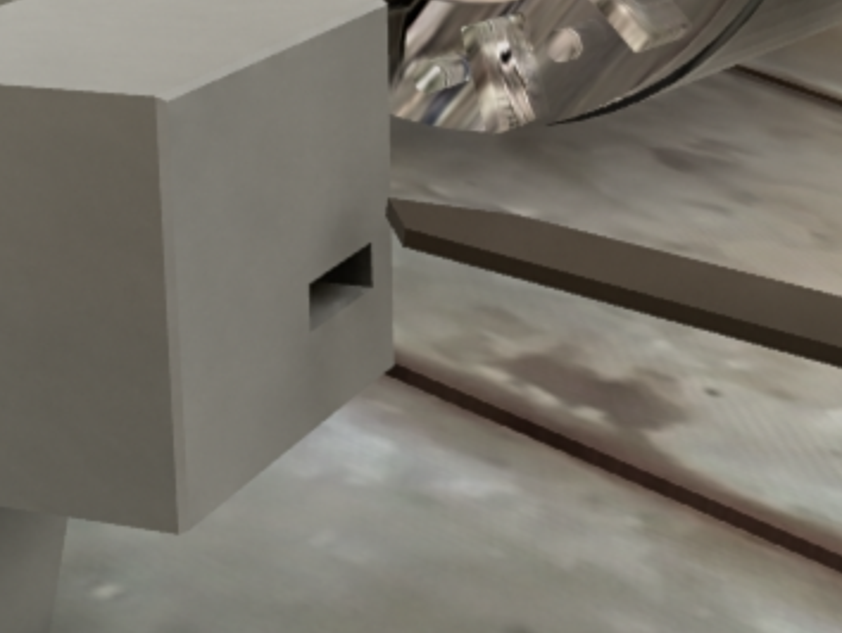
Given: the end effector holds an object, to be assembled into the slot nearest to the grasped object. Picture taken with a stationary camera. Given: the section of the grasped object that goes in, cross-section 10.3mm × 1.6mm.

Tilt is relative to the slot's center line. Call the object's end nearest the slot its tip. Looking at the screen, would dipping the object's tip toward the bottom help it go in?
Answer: Yes

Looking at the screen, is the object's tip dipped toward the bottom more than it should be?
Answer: No

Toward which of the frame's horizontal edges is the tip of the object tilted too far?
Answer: Toward the top edge

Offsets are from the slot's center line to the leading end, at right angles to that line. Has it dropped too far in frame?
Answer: No

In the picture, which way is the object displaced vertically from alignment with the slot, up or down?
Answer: Up

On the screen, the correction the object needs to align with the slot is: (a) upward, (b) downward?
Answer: (b) downward

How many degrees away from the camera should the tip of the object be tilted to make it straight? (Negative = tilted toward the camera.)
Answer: 4°

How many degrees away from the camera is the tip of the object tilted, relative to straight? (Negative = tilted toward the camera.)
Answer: -4°

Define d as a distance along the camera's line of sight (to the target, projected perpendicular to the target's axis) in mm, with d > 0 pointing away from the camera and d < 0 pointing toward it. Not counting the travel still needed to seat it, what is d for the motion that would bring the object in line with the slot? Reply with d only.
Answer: 3.0
